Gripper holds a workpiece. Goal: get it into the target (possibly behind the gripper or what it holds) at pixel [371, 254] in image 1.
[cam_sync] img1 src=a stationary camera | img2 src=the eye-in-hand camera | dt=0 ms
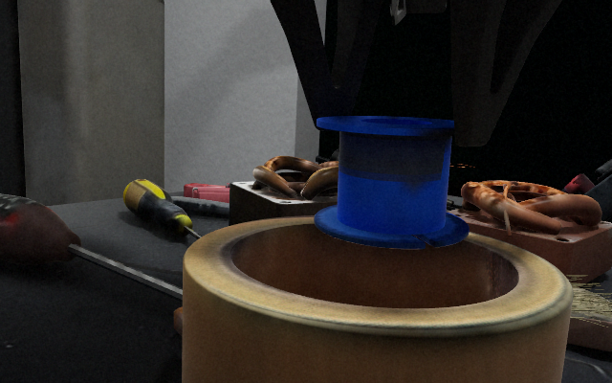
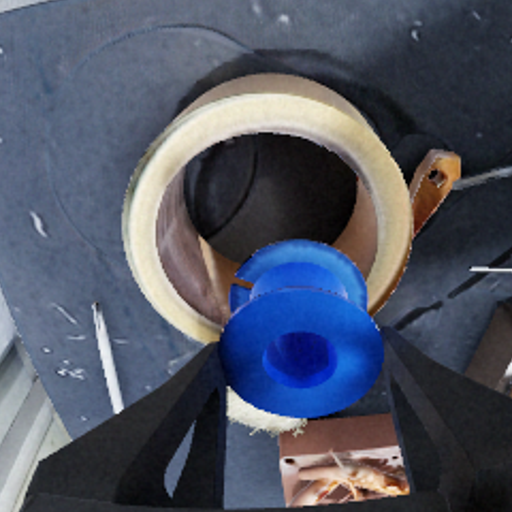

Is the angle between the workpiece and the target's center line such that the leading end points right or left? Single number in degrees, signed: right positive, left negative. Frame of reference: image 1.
0.8

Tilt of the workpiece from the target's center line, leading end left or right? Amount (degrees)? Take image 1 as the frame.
right, 0.8°

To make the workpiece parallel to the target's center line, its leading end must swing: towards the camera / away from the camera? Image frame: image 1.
towards

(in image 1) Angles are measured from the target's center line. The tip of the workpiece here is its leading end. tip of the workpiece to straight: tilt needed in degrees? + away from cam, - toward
-2.7°

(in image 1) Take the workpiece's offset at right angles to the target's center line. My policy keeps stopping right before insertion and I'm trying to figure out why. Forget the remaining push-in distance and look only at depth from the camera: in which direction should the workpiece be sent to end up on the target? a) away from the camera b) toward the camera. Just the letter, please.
b

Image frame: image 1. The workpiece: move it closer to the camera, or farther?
Closer
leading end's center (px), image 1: (389, 224)
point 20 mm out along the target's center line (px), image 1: (376, 185)
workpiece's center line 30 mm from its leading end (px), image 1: (395, 134)
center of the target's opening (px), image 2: (265, 244)
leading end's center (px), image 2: (298, 302)
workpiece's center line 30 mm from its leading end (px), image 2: (299, 353)
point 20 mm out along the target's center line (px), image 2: (262, 274)
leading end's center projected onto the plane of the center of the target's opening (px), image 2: (298, 296)
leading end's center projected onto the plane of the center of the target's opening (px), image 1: (388, 235)
